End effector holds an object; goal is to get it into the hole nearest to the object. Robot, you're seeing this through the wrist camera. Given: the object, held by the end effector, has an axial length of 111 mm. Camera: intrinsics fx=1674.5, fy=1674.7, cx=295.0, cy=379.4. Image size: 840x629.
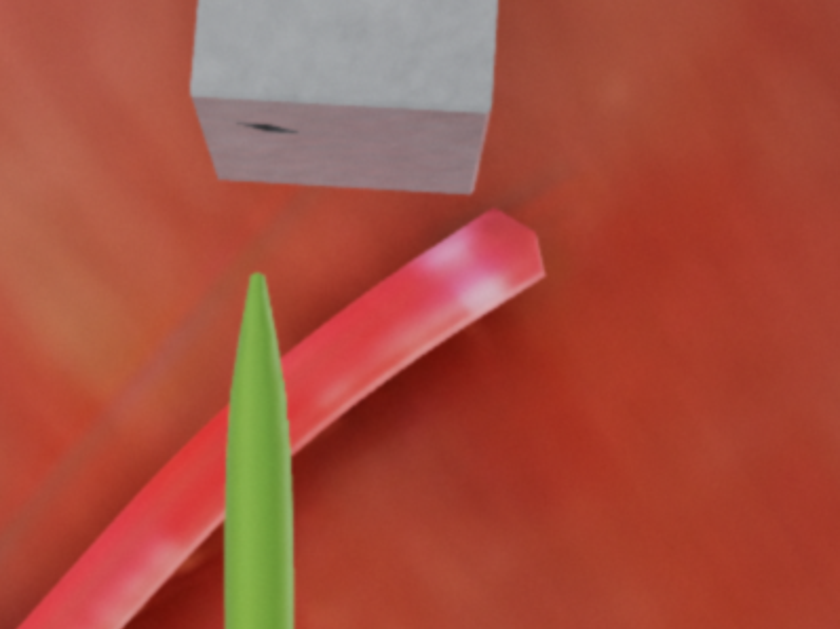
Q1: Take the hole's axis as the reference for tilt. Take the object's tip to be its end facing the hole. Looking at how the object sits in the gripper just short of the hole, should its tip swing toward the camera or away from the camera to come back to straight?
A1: Its tip should swing 2° toward the camera.
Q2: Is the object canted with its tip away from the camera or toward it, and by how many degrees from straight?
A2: Tip away from the camera, 2°
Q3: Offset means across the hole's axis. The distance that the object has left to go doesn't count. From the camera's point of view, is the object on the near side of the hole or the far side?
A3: The near side.
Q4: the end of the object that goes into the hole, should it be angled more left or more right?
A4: right
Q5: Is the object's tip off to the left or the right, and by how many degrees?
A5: The left, 5°
